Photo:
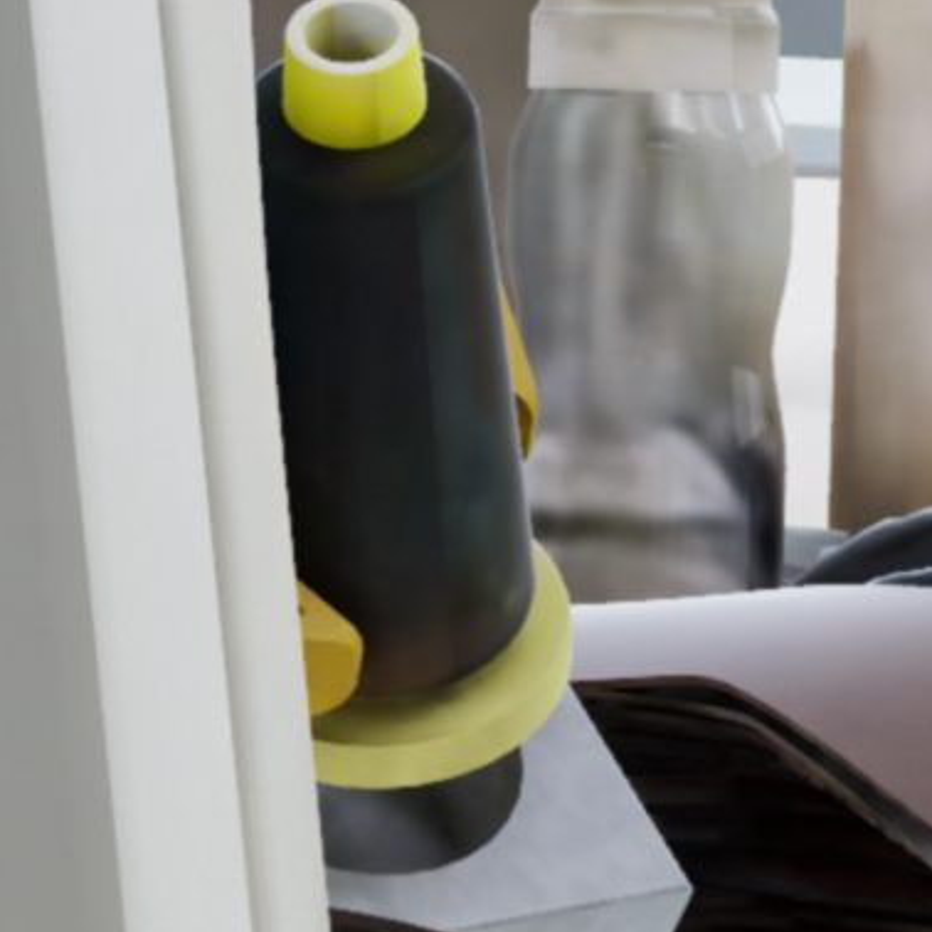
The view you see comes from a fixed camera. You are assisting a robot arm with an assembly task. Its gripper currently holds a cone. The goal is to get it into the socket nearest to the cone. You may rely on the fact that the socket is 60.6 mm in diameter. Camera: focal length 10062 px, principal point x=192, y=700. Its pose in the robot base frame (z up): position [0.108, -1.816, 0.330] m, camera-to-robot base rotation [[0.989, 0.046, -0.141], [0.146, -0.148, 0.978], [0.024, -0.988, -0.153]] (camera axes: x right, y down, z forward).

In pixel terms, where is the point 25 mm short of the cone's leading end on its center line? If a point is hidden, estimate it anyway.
x=376, y=540
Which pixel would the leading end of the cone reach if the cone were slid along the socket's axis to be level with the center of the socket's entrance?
x=353, y=725
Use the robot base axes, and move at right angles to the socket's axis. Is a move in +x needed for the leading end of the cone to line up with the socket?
no
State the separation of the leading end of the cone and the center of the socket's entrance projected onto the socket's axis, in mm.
16.2
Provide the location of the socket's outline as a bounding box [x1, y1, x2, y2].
[158, 589, 521, 874]
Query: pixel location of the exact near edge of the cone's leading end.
x=330, y=785
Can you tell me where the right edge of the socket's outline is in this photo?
x=516, y=805
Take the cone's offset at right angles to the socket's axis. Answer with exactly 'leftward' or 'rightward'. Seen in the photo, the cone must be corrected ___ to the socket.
leftward
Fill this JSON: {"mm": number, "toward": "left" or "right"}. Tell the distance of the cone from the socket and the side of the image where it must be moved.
{"mm": 1.6, "toward": "left"}
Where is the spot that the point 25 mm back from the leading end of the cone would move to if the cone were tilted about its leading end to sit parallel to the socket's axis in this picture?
x=428, y=550
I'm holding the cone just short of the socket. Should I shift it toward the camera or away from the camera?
I should shift it toward the camera.
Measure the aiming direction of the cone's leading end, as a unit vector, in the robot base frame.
[-0.01, 0.57, -0.82]
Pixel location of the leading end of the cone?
x=382, y=657
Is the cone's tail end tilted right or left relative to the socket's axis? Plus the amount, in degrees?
18.7 degrees left
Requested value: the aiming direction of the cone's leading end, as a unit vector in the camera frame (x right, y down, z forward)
[0.05, 0.73, 0.69]
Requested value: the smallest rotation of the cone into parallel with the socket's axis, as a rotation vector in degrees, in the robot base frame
[0, 16, 11]
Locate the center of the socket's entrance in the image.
x=340, y=730
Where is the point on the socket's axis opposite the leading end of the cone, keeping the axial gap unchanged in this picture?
x=369, y=662
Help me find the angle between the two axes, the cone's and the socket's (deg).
18.9
